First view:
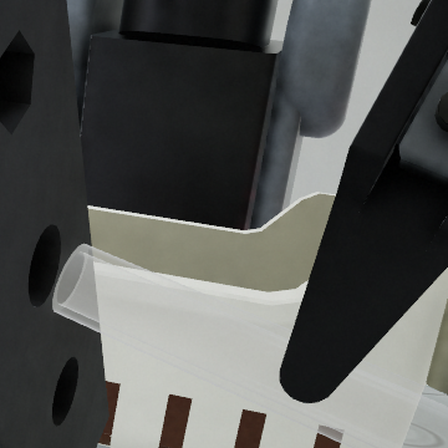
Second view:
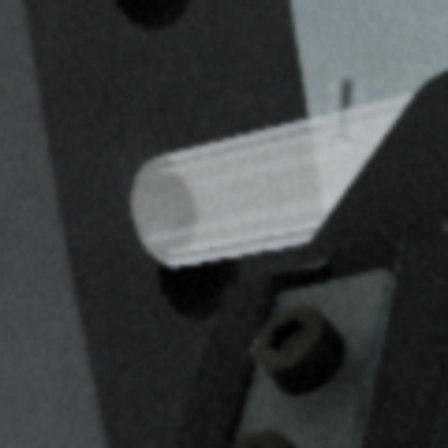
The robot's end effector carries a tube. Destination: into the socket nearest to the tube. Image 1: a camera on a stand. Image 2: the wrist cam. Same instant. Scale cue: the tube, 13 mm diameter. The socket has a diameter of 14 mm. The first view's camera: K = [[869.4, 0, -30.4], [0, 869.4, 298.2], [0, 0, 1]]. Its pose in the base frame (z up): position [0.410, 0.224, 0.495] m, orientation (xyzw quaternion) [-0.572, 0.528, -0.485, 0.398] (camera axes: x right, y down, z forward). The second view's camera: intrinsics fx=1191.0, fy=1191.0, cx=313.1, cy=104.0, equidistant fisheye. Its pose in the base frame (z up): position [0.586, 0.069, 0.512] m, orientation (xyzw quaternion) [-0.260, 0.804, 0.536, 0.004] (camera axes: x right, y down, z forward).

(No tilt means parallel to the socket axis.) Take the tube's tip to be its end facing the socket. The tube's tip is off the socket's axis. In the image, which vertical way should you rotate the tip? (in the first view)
Down
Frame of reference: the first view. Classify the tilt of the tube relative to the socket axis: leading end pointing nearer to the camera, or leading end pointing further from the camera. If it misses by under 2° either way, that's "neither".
neither
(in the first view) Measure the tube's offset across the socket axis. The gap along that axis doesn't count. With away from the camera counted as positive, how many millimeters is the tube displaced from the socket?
9.4 mm
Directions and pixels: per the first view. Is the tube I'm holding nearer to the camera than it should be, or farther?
It's farther than it should be.
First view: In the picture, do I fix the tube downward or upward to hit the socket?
Fix it upward in the picture.
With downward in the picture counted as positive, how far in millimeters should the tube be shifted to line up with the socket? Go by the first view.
-1.1 mm
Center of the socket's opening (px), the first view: [45, 266]
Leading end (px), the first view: [70, 278]
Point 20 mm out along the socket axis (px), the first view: [164, 291]
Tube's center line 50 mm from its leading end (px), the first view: [361, 405]
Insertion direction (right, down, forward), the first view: [-0.89, -0.21, 0.40]
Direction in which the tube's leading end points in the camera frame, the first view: [-0.84, -0.40, 0.37]
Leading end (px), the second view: [169, 211]
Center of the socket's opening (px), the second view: [200, 264]
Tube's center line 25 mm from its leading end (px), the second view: [347, 172]
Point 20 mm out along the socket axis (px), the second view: [327, 269]
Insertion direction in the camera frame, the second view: [-0.76, 0.06, 0.64]
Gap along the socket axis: 1.8 mm
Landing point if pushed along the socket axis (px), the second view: [159, 211]
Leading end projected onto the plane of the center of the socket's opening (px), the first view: [61, 276]
